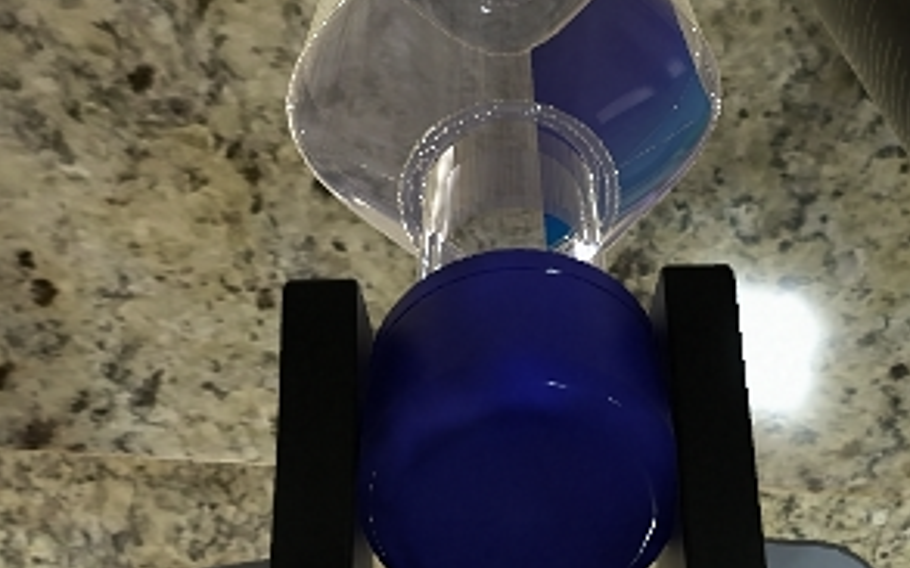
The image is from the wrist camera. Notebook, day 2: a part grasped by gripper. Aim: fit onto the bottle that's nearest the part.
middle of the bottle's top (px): (512, 277)
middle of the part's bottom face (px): (516, 373)
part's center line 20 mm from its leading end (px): (521, 500)
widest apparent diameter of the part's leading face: 292 px
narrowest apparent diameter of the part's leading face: 241 px
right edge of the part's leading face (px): (661, 366)
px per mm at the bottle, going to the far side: 6.3
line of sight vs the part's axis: 35°
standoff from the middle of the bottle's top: 33 mm
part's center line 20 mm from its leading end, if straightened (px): (522, 506)
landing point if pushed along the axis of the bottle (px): (510, 216)
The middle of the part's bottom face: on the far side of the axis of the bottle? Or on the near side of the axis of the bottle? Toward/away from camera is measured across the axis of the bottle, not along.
near side
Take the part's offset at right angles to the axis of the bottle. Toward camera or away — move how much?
9 mm away from the camera.
